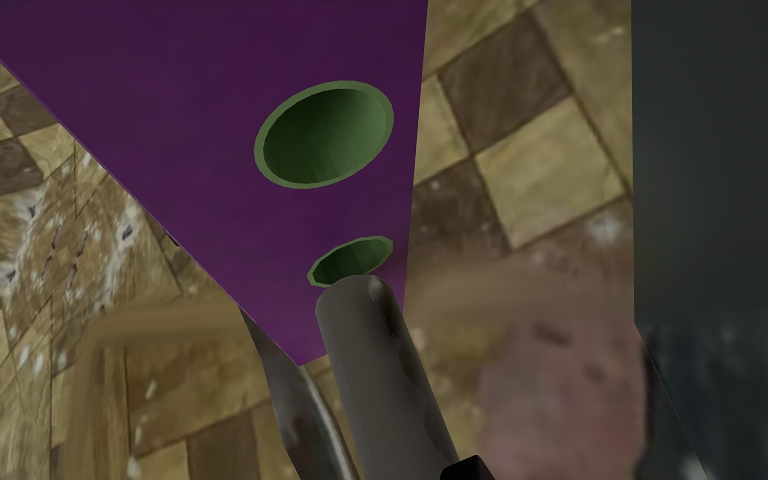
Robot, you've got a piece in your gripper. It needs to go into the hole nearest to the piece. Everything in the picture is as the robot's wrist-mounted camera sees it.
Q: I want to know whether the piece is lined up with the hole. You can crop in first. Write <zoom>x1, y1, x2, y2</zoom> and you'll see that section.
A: <zoom>170, 150, 500, 480</zoom>
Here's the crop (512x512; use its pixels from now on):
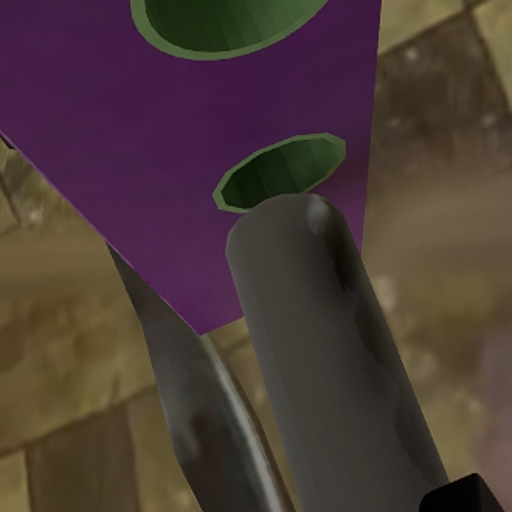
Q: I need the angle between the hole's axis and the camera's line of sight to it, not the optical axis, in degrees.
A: 66.2 deg
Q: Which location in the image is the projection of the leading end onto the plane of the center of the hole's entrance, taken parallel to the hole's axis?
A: (267, 187)
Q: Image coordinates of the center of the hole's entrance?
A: (281, 175)
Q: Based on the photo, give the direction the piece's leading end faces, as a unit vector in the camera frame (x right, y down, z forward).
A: [-0.34, -0.83, 0.43]
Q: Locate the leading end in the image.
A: (274, 204)
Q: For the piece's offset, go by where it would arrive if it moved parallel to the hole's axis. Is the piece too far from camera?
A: Yes
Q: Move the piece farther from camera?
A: No
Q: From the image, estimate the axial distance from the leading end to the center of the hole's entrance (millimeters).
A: 3.2 mm
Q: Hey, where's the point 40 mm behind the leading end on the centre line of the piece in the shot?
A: (363, 460)
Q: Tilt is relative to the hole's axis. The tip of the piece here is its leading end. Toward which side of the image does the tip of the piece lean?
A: Right
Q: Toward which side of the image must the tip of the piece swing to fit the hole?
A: Left
